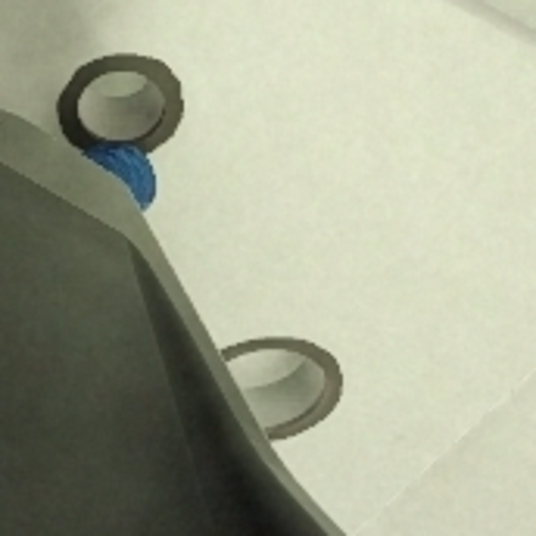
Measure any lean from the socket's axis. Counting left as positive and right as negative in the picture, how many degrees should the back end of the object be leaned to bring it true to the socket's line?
-19.6°

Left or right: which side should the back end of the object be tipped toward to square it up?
Right

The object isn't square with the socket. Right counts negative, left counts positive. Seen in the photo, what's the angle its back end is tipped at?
19.6°

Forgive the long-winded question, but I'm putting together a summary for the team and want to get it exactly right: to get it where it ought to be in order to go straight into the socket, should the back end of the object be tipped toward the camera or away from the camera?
Away

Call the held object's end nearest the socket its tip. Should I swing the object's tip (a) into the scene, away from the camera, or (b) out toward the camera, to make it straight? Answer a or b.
b

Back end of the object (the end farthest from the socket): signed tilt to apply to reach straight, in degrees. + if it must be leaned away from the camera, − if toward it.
26.1°

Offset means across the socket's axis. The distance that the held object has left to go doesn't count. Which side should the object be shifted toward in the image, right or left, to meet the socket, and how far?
Right, 1.2 mm

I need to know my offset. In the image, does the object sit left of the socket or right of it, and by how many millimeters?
Left of it, 1.2 mm

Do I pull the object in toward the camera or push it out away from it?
Pull it in toward the camera, 5.6 mm.

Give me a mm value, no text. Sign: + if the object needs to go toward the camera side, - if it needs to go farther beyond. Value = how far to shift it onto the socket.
5.6

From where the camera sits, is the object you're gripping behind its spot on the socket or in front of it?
Behind
